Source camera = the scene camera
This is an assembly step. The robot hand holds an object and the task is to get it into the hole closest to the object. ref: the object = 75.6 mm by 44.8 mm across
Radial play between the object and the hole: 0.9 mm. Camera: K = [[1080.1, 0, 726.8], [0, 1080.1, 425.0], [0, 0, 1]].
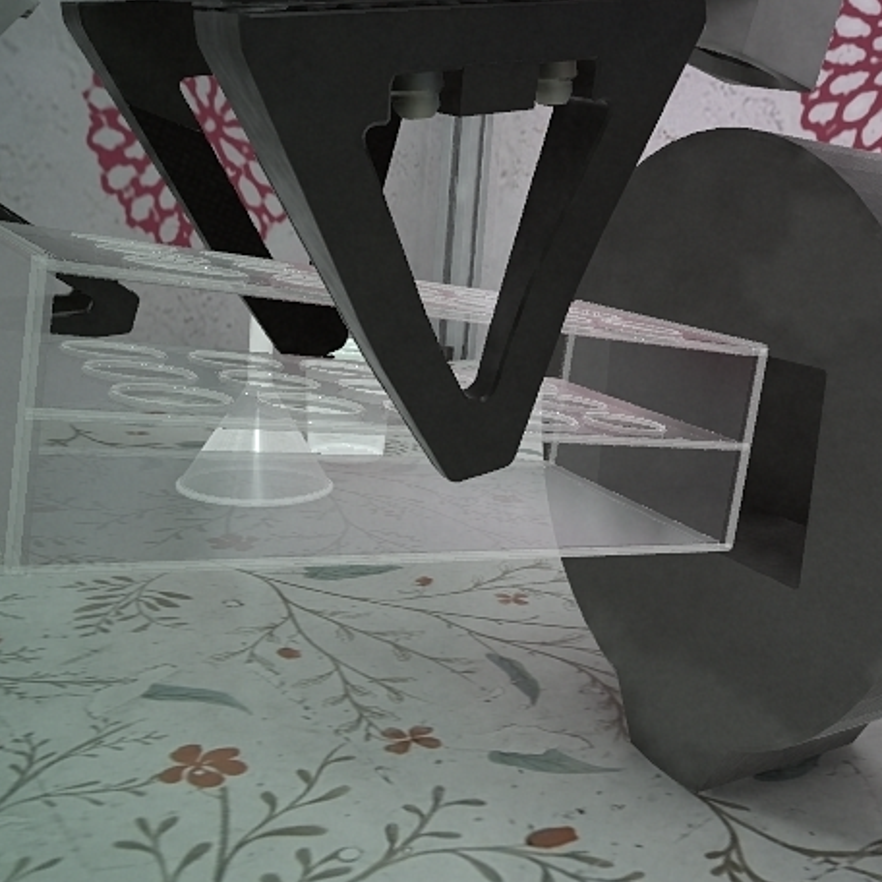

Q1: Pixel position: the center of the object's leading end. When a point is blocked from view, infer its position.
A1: [648, 413]
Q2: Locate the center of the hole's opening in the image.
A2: [696, 441]
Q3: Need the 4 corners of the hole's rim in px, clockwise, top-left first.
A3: [612, 317], [827, 370], [798, 591], [596, 495]
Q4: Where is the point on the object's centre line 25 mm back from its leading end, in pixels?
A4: [557, 407]
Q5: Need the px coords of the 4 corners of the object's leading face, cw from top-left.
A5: [578, 299], [770, 345], [733, 552], [552, 467]
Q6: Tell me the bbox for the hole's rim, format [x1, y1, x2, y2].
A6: [596, 317, 827, 591]
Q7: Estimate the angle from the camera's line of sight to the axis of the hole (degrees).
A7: 52
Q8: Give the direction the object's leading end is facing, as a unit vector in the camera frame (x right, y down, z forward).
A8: [0.76, 0.05, 0.65]
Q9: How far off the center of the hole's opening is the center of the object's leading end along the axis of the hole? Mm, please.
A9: 4.6 mm
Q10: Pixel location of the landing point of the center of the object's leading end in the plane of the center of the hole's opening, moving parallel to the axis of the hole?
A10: [664, 413]
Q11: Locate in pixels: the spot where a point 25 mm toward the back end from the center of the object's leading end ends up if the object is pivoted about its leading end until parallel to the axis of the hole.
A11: [556, 416]
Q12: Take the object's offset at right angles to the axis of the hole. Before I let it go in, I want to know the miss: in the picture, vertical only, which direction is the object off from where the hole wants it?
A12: Up
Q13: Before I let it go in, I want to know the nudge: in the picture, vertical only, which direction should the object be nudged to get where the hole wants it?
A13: Down
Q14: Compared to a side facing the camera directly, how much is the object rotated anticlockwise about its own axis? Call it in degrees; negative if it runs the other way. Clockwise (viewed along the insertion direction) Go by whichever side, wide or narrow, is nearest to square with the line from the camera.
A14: -9
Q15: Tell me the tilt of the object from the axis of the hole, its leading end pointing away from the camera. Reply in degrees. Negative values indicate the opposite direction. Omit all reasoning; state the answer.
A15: 1
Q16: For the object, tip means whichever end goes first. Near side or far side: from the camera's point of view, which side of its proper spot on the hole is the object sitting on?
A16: Far side
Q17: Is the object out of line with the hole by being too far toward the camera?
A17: No
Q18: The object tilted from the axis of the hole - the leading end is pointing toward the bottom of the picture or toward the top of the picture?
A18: down
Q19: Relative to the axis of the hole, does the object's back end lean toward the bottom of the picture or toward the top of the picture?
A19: up
